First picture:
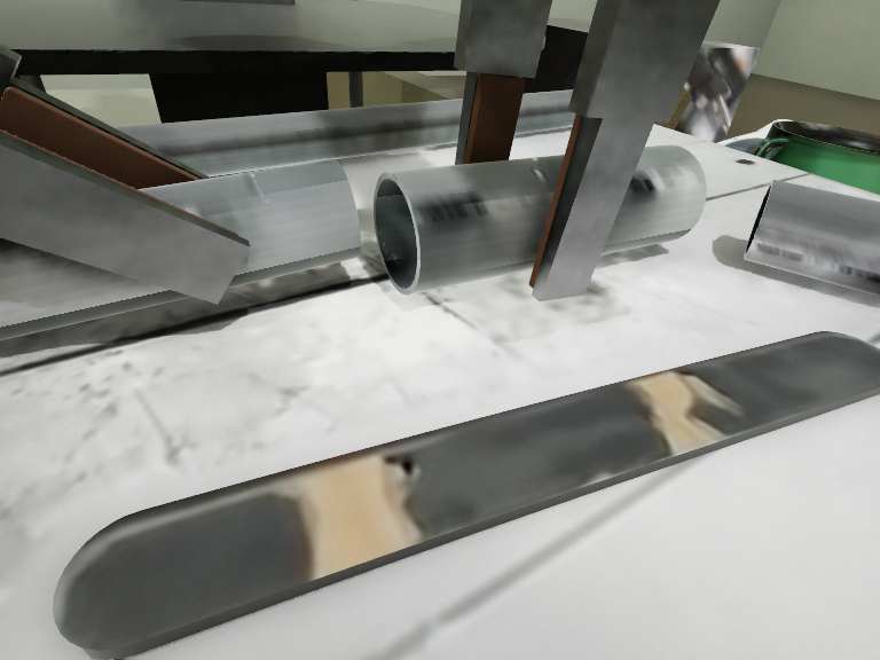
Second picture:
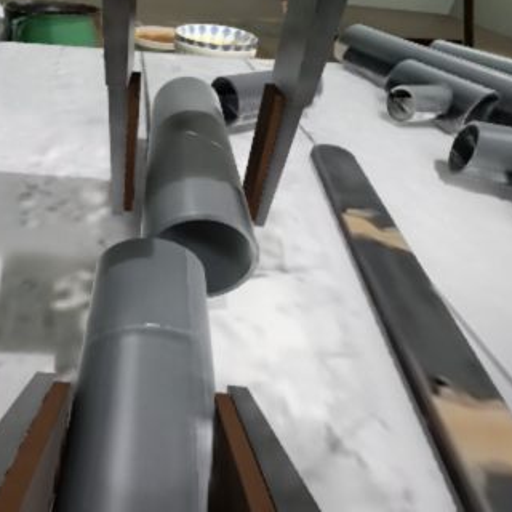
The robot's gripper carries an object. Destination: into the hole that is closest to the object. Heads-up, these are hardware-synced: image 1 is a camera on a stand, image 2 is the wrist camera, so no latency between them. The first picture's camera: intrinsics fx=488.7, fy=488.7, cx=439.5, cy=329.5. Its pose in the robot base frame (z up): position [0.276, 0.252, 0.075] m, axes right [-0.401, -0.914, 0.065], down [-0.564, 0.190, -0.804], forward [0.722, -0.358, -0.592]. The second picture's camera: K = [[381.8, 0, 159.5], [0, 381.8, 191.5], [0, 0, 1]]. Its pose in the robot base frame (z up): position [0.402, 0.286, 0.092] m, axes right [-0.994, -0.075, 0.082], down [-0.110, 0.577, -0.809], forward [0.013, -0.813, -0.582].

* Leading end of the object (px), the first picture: (344, 209)
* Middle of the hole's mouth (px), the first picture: (396, 235)
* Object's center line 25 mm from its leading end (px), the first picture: (251, 227)
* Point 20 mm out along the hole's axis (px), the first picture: (323, 247)
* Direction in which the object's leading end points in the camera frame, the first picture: [0.90, -0.27, 0.35]
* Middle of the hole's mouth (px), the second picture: (198, 259)
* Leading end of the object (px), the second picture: (150, 275)
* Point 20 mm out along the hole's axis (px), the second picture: (203, 322)
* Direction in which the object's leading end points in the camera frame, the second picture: [0.04, -0.64, 0.77]
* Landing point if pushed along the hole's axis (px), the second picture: (151, 246)
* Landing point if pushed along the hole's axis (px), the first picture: (378, 204)

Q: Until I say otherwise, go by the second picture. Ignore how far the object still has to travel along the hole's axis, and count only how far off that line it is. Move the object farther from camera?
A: Yes

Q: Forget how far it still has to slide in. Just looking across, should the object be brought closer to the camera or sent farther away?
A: farther away

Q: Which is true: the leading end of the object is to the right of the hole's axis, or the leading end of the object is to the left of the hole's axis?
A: Left

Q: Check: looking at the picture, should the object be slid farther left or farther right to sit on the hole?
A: Farther right

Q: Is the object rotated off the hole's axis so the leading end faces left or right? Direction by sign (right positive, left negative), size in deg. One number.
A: 1.1

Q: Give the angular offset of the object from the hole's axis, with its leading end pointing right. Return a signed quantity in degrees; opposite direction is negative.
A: 1.1

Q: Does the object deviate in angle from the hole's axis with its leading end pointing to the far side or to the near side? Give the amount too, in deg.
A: 2.8 deg to the near side

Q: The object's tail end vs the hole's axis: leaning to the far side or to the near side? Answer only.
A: Far side
